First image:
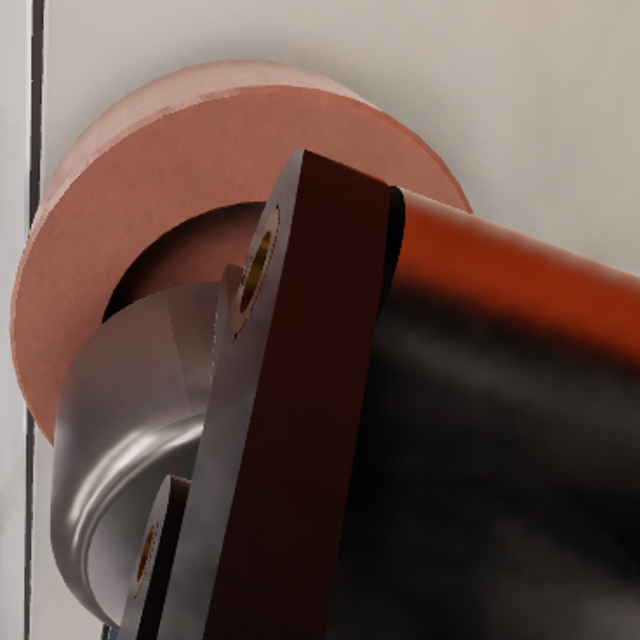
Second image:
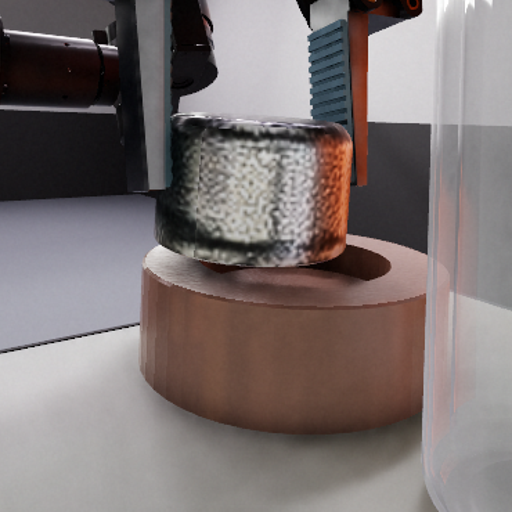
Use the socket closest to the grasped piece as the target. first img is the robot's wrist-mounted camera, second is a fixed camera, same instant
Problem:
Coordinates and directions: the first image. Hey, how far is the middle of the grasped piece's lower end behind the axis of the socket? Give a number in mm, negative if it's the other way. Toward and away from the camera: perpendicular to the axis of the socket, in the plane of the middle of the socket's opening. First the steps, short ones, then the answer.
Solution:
The first image: leading end at (204,420), socket at (249,357)
The second image: leading end at (250,238), socket at (294,257)
Let g be the gap along the axis, d the offset away from the first image's camera, and s the offset to the right in the first image
s ≈ -12.4 mm
In the first image it looks 9.9 mm out along the axis: 0.52 g + 0.85 d + 0.07 s = 9.9
In the second image it looks 5.5 mm out along the axis: 0.97 g - 0.21 d - 0.11 s = 5.5
Solving: g = 6.2 mm, d = 8.9 mm
Final answer: 8.9

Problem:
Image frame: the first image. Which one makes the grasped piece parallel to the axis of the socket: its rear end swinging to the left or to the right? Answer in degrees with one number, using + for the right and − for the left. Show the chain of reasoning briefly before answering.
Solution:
Leading end at (204,420)
10 mm back along its center line: (211,448)
If it were straight, that would be at (209,448)
The difference has a component of 2.3 px to the right
At about 4.82 px/mm, that's 2.3 / 4.82 = 0.5 mm
Its rear end leans asin(0.5 / 10) = 3° that way, so its leading end points to the left
Final answer: -3

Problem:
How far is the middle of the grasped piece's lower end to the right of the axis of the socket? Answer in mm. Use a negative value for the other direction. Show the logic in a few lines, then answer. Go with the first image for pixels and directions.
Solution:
Leading end at (204,420), socket at (249,357)
Gap along the axis ≈ 6.2 mm
Pushed straight in, it lands at (202,404)
Its miss has a component of 56.2 px to the left
Scale that way ≈ 4.53 px/mm
Offset = 56.2 / 4.53 = 12.4 mm
Final answer: -12.4

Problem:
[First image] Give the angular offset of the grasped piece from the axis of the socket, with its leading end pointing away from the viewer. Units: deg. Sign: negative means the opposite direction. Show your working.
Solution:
If it were straight, the grasped piece would be seen about 36° from end-on
It's seen about 37° from end-on
Its rear end leans 37 - 36 = 1° away from the viewer, so its leading end points toward the viewer
Final answer: -1

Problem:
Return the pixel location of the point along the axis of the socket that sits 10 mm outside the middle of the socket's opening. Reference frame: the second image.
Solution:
(295,228)

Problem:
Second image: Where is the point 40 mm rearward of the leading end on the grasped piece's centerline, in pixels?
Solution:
(258,120)

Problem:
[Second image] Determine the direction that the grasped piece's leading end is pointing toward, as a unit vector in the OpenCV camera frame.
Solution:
[-0.07, 1.00, 0.03]

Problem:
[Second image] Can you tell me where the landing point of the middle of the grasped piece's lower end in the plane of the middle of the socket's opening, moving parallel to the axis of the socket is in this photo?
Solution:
(249,257)
